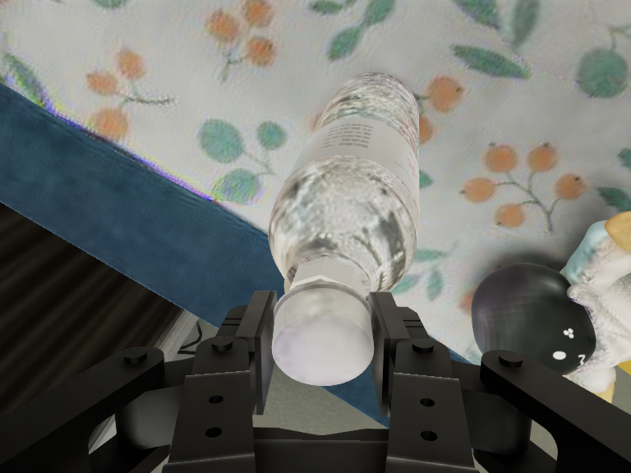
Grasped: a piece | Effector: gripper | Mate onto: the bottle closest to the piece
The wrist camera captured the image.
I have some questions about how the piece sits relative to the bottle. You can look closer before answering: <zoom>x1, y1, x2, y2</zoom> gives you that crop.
<zoom>260, 220, 410, 370</zoom>
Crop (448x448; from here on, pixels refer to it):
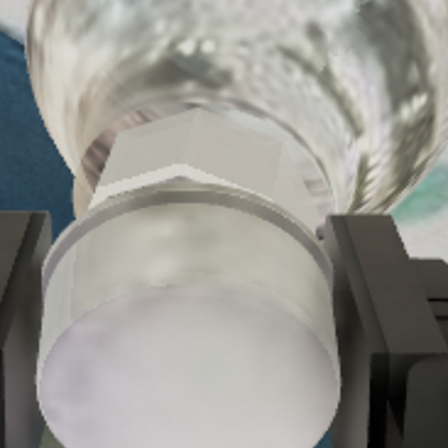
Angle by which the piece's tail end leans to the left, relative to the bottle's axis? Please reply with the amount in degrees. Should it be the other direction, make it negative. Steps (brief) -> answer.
Leading end at (187, 297)
10 mm back along its center line: (187, 367)
If it were straight, that would be at (171, 362)
The difference has a component of 17.1 px to the right
At about 10.09 px/mm, that's 17.1 / 10.09 = 1.7 mm
Its tail end leans asin(1.7 / 10) = 10° that way, so its leading end points to the left
So: -10
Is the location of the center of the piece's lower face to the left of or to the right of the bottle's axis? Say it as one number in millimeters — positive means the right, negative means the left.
0.9
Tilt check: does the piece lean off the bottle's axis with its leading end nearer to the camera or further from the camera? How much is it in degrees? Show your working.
Leading end at (187, 297)
10 mm back along its center line: (187, 367)
If it were straight, that would be at (171, 362)
The difference has a component of 1.1 px further from the camera
At about 7.44 px/mm, that's 1.1 / 7.44 = 0.1 mm
Its tail end leans asin(0.1 / 10) = 1° that way, so its leading end points nearer to the camera
So: Nearer, 1°
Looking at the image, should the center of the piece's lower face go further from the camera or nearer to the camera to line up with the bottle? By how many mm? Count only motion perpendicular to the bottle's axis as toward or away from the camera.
Nearer, 1.6 mm
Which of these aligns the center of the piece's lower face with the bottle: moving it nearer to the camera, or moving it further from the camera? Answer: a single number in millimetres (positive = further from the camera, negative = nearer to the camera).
-1.6
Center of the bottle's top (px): (187, 263)
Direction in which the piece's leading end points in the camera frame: [0.02, -0.55, 0.84]
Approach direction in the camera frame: [0.18, -0.50, 0.85]
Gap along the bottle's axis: 3.5 mm
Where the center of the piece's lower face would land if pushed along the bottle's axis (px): (193, 277)
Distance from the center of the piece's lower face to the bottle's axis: 1.8 mm
